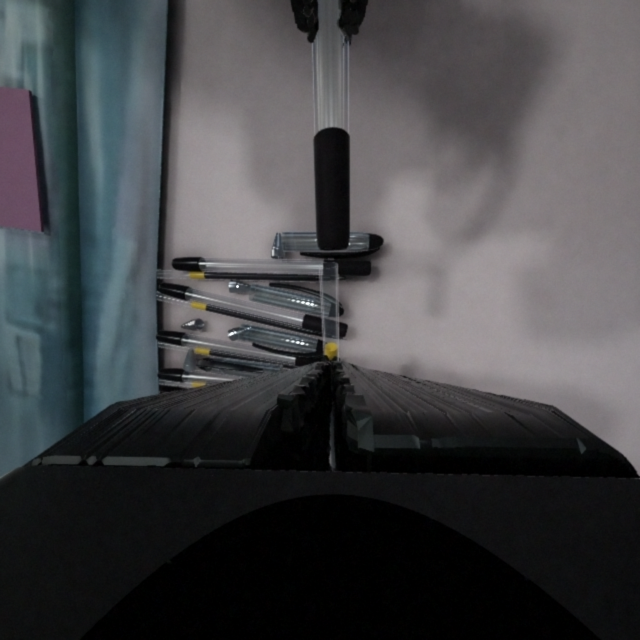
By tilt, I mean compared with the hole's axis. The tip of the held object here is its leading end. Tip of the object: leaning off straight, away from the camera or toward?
Toward
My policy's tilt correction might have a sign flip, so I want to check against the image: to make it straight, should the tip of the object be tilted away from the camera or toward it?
The tip should be tilted away from the camera.
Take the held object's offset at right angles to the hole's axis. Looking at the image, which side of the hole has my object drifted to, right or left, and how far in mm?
Left, 1.5 mm
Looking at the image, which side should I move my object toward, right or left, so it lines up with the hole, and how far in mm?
Right, 1.5 mm
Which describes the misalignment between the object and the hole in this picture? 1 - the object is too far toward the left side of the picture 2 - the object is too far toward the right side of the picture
1
